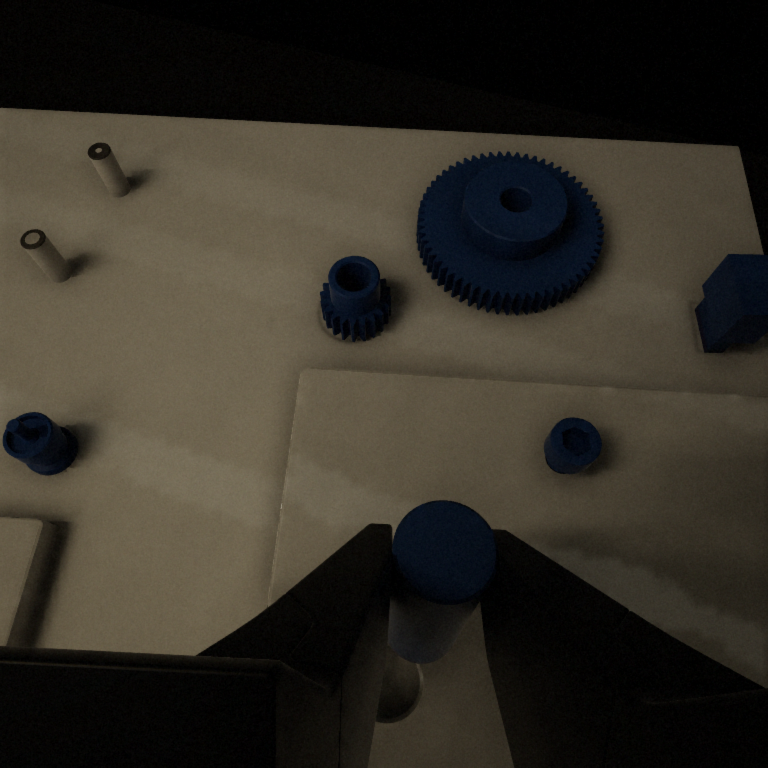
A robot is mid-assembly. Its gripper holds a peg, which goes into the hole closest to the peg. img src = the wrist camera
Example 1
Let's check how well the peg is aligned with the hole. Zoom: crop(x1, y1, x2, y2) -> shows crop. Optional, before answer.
crop(270, 428, 610, 768)
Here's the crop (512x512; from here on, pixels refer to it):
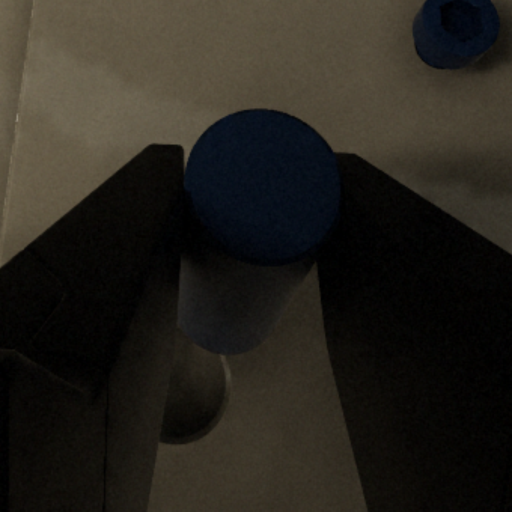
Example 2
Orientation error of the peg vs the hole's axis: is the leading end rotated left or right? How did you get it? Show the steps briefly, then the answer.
Leading end at [226, 295]
30 mm back along its center line: [246, 236]
If it were straight, that would be at [240, 277]
The difference has a component of 7.9 px right
At about 8.65 px/mm, that's 7.9 / 8.65 = 0.9 mm
Its rear end leans asin(0.9 / 30) = 2° that way, so its leading end points left
Final answer: Left
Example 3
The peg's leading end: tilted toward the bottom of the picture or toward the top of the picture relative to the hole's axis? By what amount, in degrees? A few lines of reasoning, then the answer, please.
Leading end at [226, 295]
30 mm back along its center line: [246, 236]
If it were straight, that would be at [240, 277]
The difference has a component of 41.3 px toward the top of the picture
At about 9.12 px/mm, that's 41.3 / 9.12 = 4.5 mm
Its rear end leans asin(4.5 / 30) = 9° that way, so its leading end points toward the bottom of the picture
Final answer: Down, 9°
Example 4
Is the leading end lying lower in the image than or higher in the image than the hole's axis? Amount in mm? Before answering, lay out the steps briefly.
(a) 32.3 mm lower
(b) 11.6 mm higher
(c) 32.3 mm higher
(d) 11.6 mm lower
Leading end at [226, 295], hole at [176, 382]
Gap along the axis ≈ 18.2 mm
Pushed straight in, it lands at [220, 302]
Its miss has a component of 79.7 px toward the top of the picture
Scale that way ≈ 6.88 px/mm
Offset = 79.7 / 6.88 = 11.6 mm
Final answer: b
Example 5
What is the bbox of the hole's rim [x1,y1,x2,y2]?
[122, 324, 230, 443]
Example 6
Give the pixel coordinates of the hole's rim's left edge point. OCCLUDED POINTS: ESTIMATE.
[122, 382]
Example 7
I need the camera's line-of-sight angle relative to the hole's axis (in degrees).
1°
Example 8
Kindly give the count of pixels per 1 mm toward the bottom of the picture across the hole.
7.1
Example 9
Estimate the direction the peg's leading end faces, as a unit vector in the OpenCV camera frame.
[-0.03, 0.55, 0.83]
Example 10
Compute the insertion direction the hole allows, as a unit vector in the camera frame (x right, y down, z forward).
[0.00, 0.42, 0.91]
